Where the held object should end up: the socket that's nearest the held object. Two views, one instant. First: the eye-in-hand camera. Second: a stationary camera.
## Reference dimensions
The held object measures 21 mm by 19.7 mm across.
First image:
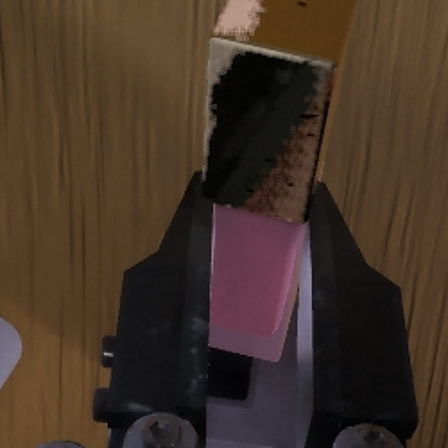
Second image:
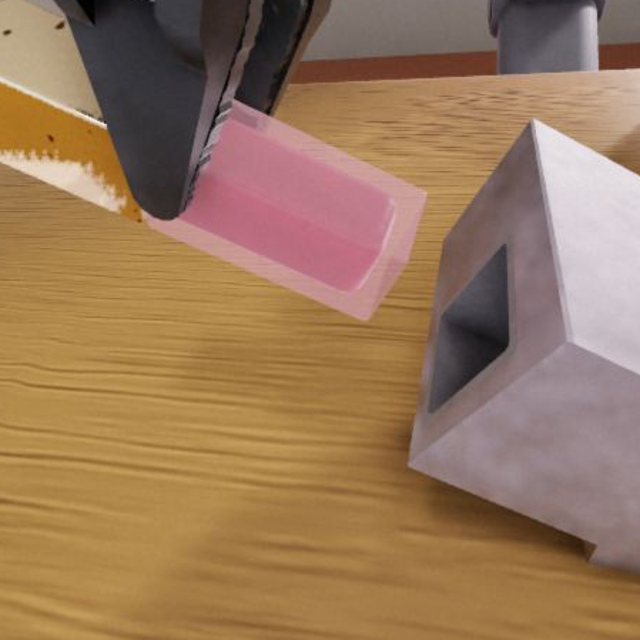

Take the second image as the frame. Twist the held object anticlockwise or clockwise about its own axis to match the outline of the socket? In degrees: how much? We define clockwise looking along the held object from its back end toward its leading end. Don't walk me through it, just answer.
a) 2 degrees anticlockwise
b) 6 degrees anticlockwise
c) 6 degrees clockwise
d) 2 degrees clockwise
b
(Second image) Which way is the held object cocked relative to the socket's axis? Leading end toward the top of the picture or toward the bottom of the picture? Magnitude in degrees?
1 degree up
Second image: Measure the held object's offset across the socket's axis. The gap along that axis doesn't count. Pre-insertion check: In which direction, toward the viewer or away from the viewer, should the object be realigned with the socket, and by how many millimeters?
Toward the viewer, 7 mm
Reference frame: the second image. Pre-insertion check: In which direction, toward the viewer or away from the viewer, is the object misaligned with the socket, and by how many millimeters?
Away from the viewer, 7 mm
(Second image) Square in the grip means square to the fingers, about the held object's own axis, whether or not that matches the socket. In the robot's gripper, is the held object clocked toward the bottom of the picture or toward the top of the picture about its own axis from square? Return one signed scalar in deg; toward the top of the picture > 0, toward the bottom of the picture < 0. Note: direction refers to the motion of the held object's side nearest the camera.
-13
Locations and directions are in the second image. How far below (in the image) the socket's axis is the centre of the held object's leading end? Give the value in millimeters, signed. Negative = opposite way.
-6
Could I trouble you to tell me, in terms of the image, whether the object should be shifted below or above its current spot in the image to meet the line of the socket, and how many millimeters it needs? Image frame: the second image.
Below, 6 mm
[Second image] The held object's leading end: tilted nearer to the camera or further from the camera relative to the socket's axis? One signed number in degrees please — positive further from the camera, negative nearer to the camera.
-1
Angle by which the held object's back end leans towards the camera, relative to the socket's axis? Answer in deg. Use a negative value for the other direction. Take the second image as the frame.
-1
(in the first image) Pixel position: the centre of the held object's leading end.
x=246, y=318
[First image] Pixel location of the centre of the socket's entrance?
x=204, y=349
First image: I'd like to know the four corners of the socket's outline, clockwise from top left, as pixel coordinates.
x=166, y=301, x=259, y=314, x=246, y=401, x=145, y=387
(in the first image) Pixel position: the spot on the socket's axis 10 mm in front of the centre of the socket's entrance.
x=206, y=326
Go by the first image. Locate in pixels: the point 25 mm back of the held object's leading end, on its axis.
x=256, y=247
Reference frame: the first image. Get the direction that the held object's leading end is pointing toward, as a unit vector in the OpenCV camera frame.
[-0.12, 0.61, 0.78]
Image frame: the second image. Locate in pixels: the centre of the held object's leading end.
x=398, y=258
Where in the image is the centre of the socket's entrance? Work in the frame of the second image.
x=467, y=328
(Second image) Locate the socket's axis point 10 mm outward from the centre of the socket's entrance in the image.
x=418, y=305
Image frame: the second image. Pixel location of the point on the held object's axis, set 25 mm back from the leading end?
x=278, y=203
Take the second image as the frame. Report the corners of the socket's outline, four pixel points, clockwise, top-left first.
x=506, y=240, x=509, y=347, x=426, y=418, x=440, y=316
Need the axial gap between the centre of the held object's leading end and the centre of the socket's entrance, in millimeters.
16
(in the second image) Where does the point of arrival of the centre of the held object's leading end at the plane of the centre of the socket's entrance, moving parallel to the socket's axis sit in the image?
x=469, y=292
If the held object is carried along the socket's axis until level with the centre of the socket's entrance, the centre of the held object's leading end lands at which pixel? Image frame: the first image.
x=242, y=353
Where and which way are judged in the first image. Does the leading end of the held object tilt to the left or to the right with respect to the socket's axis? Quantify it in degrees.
0 degrees
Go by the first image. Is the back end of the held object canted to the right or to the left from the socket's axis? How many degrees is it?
0 degrees
